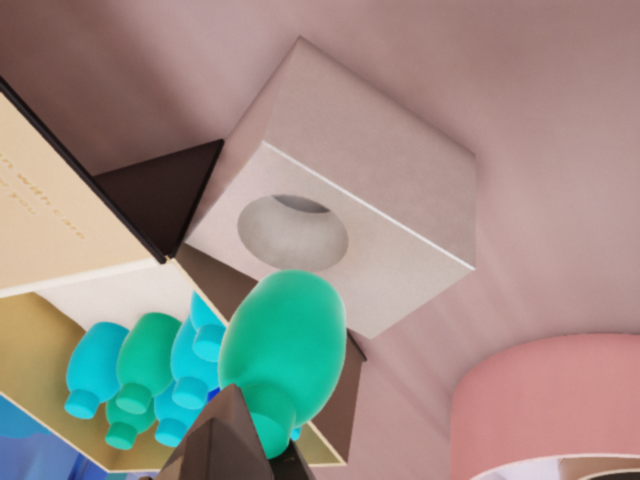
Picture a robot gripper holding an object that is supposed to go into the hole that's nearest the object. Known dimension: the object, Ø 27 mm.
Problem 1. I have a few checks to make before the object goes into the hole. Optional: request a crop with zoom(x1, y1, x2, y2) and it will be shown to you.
zoom(140, 100, 510, 470)
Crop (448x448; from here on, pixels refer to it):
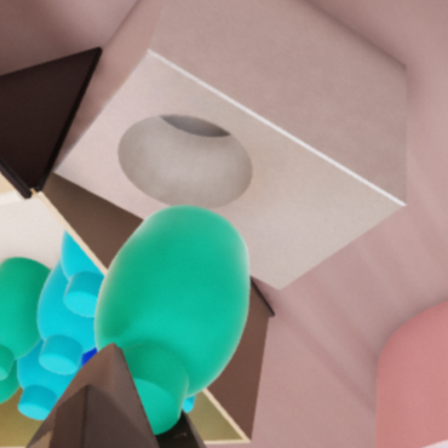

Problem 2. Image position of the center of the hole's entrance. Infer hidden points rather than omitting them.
[184, 164]

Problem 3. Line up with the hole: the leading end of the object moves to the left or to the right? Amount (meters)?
left, 0.006 m

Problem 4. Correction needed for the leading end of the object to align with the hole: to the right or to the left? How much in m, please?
left, 0.006 m

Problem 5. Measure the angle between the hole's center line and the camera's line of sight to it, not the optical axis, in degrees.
48.3 deg

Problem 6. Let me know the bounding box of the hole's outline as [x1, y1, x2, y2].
[117, 114, 252, 209]

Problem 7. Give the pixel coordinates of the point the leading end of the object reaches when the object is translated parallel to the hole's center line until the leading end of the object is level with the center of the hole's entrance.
[211, 165]

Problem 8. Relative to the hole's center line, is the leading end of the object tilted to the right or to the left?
right

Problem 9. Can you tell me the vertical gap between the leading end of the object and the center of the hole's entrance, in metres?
0.023 m

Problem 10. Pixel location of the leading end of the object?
[192, 249]

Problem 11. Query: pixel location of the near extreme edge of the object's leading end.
[205, 204]

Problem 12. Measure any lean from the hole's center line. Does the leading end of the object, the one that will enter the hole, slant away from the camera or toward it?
away

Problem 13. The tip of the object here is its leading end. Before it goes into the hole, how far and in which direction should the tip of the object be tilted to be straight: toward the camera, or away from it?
15.1° toward the camera

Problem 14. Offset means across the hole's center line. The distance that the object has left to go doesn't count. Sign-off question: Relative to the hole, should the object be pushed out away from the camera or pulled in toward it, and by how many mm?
Out away from the camera, 2 mm

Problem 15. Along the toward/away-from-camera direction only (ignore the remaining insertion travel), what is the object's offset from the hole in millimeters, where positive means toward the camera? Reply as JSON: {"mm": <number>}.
{"mm": 2}

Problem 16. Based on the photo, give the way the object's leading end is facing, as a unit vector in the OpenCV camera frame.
[0.18, -0.51, 0.84]
